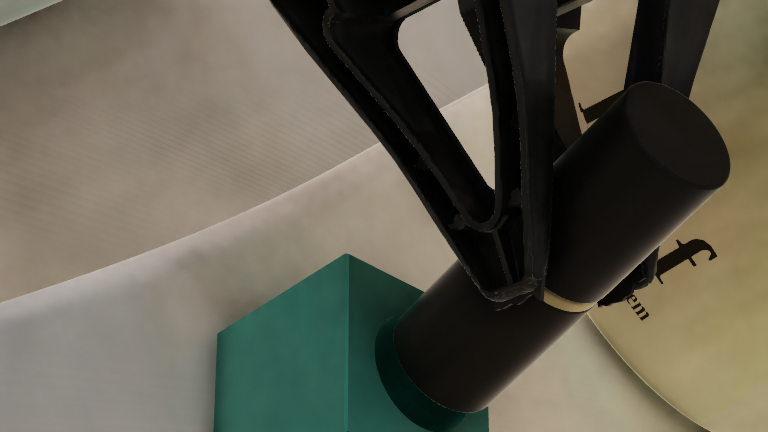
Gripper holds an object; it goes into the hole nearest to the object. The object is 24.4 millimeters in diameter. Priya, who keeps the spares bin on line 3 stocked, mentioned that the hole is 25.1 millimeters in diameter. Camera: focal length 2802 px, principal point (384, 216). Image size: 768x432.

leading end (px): (443, 361)
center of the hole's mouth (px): (422, 372)
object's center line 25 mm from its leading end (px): (518, 288)
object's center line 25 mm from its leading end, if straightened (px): (533, 310)
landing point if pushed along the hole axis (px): (427, 370)
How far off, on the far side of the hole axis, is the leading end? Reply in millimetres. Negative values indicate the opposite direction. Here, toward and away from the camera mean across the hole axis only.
2
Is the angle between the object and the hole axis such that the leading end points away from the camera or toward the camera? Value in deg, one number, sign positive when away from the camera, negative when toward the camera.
0
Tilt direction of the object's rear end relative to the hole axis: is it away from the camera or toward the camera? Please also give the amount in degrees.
0°
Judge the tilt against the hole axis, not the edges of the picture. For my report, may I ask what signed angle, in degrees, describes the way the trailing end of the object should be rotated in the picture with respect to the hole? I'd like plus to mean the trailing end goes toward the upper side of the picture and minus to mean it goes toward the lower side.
-11°
